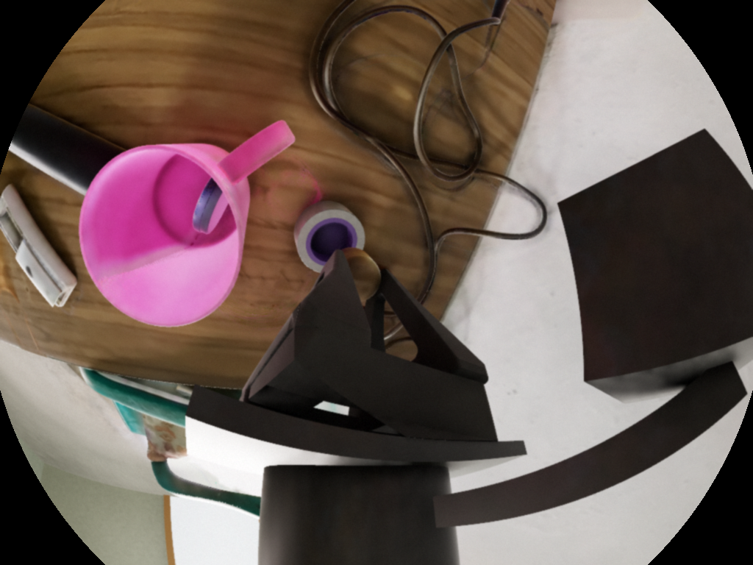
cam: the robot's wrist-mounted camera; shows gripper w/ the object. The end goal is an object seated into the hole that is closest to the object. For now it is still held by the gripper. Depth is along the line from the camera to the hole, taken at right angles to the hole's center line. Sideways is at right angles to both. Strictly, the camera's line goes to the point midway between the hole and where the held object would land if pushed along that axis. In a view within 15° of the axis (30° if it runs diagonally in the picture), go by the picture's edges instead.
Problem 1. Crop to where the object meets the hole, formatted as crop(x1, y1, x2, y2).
crop(260, 210, 390, 340)
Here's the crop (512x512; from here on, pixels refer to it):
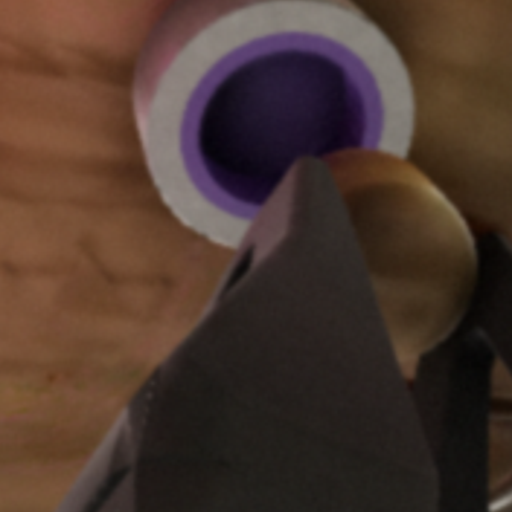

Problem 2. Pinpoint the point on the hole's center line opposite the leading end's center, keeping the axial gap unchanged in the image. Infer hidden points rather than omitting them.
(356, 254)

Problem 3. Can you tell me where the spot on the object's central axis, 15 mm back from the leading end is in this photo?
(375, 266)

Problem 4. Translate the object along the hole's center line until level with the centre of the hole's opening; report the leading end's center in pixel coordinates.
(279, 113)

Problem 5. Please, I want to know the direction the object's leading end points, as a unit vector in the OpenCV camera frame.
[-0.30, -0.33, 0.90]

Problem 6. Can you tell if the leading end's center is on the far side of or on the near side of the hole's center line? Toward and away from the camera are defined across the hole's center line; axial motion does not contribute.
Near side

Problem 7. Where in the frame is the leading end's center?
(351, 234)

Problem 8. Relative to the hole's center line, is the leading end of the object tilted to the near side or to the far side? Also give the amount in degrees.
12° to the far side

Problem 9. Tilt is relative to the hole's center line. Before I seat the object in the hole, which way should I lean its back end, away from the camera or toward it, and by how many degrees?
Away from the camera, by 12 degrees.

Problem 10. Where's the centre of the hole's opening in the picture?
(283, 130)

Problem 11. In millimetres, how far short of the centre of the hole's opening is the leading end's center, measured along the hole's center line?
48.0 mm
